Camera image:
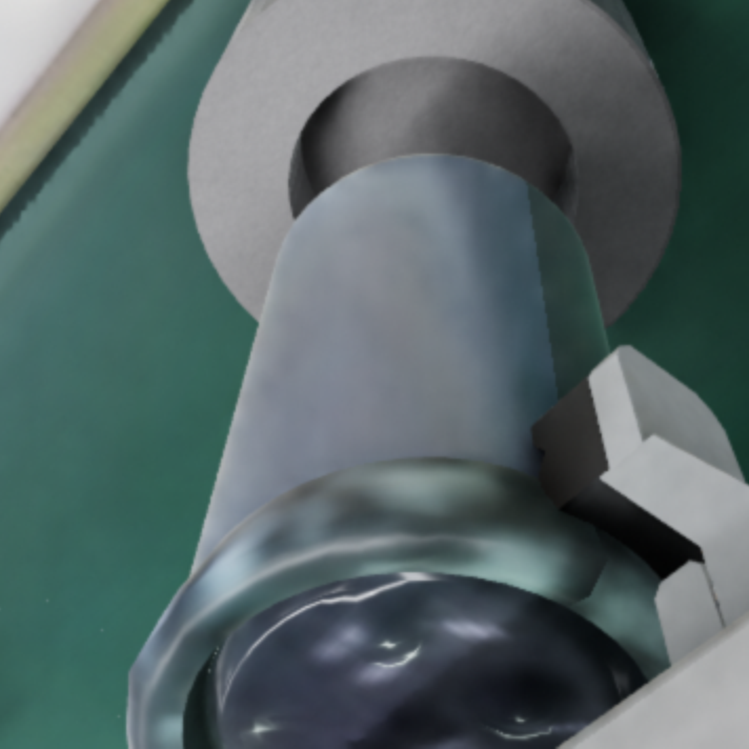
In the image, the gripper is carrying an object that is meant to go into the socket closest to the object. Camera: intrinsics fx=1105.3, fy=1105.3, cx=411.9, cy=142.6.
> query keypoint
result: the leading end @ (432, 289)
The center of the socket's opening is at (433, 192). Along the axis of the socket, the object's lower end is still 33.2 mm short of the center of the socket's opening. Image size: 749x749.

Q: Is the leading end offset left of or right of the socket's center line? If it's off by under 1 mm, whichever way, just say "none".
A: none
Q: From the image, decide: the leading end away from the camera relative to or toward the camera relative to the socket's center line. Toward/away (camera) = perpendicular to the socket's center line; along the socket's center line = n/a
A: Away
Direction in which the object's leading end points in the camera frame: [0.03, -0.42, 0.91]
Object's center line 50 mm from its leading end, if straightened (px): (427, 474)
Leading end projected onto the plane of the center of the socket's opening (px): (434, 205)
